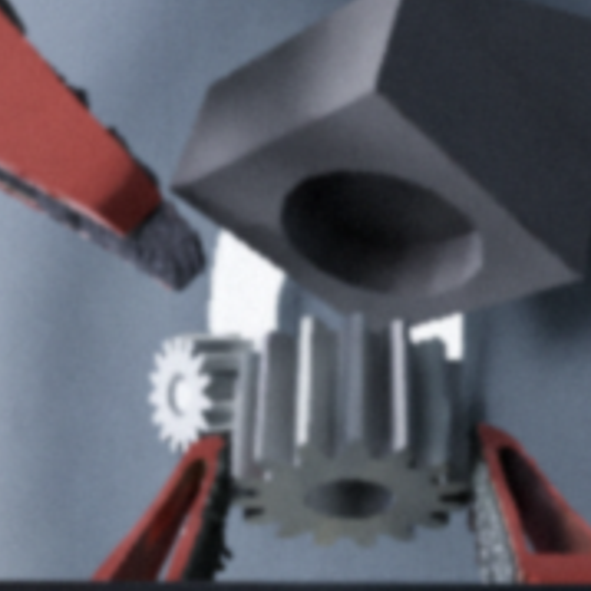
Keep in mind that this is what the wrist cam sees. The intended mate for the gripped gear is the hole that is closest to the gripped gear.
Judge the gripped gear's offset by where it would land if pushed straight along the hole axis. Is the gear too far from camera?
No
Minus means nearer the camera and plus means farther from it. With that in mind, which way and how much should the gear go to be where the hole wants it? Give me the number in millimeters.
+13.6 mm
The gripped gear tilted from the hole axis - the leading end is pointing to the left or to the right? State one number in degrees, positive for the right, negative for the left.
-12
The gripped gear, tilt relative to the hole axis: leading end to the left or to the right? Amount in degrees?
12° left
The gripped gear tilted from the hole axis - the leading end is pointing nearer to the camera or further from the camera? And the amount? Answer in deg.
6° further
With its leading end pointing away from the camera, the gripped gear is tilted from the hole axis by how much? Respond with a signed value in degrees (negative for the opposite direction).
6
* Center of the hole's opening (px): x=380, y=238
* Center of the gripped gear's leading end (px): x=351, y=377
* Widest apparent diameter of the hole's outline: 207 px
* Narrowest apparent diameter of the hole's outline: 116 px
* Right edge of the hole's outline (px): x=480, y=265
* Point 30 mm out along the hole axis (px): x=348, y=356
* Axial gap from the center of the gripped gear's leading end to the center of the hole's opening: 0.0412 m
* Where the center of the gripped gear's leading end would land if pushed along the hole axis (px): x=396, y=204
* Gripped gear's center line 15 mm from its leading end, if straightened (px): x=332, y=449
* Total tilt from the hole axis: 13°
